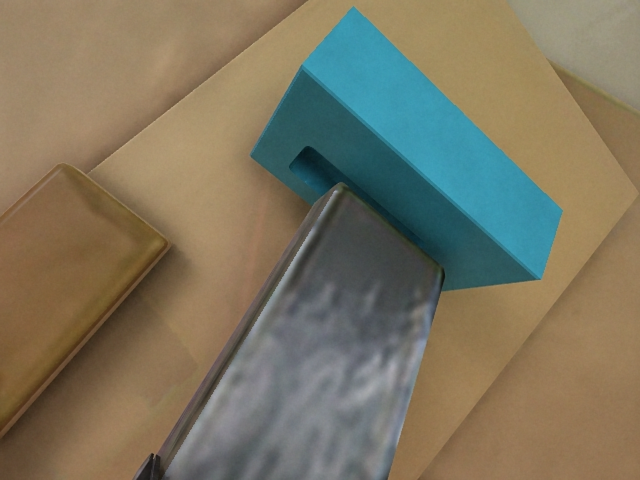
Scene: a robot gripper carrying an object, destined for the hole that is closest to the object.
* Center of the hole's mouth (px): [355, 205]
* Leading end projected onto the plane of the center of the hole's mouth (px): [387, 225]
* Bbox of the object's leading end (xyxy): [319, 178, 447, 278]
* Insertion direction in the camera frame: [0.49, -0.77, 0.41]
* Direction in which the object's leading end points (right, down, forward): [0.41, -0.72, 0.56]

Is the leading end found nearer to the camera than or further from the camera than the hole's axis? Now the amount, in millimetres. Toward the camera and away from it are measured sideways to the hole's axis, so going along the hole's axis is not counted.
1.0 mm further
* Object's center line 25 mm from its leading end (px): [362, 280]
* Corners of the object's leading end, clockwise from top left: [319, 198], [342, 178], [447, 267], [417, 278]
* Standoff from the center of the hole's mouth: 4.1 mm

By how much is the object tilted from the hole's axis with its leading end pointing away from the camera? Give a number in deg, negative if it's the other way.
10

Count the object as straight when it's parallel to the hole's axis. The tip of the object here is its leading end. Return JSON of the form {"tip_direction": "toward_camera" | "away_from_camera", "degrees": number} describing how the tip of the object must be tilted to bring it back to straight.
{"tip_direction": "toward_camera", "degrees": 10}

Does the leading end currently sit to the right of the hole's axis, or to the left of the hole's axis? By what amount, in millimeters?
15.2 mm right

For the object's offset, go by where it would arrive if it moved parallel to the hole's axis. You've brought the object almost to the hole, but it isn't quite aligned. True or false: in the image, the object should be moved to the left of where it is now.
True
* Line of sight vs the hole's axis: 59°
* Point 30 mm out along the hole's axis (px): [320, 263]
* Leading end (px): [383, 232]
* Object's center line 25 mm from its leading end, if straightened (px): [355, 282]
